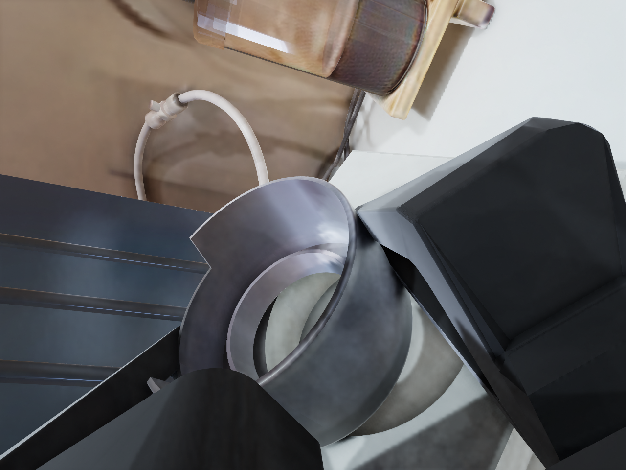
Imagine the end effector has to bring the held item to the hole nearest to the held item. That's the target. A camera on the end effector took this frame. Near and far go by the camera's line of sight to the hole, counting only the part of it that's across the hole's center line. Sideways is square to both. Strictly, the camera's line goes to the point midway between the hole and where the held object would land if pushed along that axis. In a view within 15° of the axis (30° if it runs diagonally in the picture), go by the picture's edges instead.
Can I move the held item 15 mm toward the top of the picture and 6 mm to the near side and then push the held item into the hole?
Yes. It's already straight, so go ahead.
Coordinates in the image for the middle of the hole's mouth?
[357, 311]
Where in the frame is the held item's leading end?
[308, 330]
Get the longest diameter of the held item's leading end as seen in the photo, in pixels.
226 px
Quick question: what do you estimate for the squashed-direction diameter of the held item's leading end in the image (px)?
171 px
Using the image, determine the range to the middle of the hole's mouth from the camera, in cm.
12.5 cm
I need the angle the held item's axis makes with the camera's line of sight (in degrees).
41 deg
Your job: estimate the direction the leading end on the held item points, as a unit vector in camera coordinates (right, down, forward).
[0.50, 0.59, 0.63]
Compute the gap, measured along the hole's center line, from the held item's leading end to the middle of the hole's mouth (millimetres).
5 mm
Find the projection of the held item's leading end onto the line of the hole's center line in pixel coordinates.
[351, 305]
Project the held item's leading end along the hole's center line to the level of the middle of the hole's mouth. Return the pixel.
[315, 335]
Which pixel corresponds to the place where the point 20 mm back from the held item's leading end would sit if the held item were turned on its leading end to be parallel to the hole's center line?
[274, 301]
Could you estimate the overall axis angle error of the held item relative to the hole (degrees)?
1 deg
